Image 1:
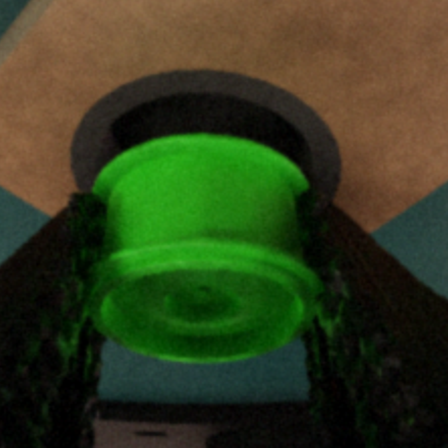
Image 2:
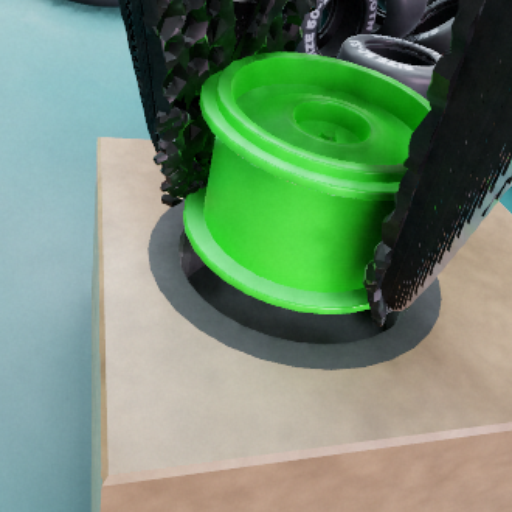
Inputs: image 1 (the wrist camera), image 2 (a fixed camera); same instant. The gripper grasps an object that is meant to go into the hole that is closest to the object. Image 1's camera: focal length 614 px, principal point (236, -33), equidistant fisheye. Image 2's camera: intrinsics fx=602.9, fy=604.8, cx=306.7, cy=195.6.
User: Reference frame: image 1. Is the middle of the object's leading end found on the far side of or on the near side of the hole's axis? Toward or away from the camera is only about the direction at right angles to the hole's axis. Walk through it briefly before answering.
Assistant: Image 1: leading end at (201, 201), hole at (204, 177)
Image 2: leading end at (299, 234), hole at (298, 257)
Let g be the gap along the axis, d the offset away from image 1's camera, and s the offset to the right in image 1
s ≈ -0.3 mm
In image 1 it looks 3.9 mm out along the axis: 0.72 g + 0.69 d = 3.9
In image 2 it looks 3.3 mm out along the axis: 0.81 g - 0.51 d - 0.28 s = 3.3
Solving: g = 4.5 mm, d = 0.9 mm
So: Far side
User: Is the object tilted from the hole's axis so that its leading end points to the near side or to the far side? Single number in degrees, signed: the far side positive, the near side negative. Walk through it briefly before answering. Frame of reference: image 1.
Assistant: If it were straight, the object would be seen about 49° from end-on
It's seen about 51° from end-on
Its back end leans 51 - 49 = 2° to the far side, so its leading end points to the near side
So: -2
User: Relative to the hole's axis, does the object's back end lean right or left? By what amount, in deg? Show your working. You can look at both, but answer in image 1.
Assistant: Leading end at (201, 201)
20 mm back along its center line: (202, 309)
If it were straight, that would be at (193, 305)
The difference has a component of 9.0 px right
At about 7.33 px/mm, that's 9.0 / 7.33 = 1.2 mm
Its back end leans asin(1.2 / 20) = 3° that way, so its leading end points left
So: Right, 3°
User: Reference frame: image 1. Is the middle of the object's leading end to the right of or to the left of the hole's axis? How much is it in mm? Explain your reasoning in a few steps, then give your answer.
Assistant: Leading end at (201, 201), hole at (204, 177)
Gap along the axis ≈ 4.5 mm
Pushed straight in, it lands at (202, 181)
Its miss has a component of 1.5 px left
Scale that way ≈ 6.11 px/mm
Offset = 1.5 / 6.11 = 0.2 mm
So: Left, 0.2 mm
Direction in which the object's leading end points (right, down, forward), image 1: [-0.05, -0.49, 0.87]
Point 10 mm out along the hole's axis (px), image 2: (312, 201)
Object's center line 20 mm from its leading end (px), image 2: (333, 116)
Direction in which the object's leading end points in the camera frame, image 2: [-0.23, 0.80, 0.56]
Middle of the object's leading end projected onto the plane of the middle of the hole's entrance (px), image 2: (294, 258)
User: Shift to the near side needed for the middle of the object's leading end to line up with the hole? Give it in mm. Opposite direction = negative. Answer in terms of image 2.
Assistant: -0.7
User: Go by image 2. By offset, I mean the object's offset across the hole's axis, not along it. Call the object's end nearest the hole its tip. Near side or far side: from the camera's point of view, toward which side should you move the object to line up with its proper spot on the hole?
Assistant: Far side
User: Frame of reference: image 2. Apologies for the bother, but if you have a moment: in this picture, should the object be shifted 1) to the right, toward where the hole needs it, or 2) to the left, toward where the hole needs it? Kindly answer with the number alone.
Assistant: 1
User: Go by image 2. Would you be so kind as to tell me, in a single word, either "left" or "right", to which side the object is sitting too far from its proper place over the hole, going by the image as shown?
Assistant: left
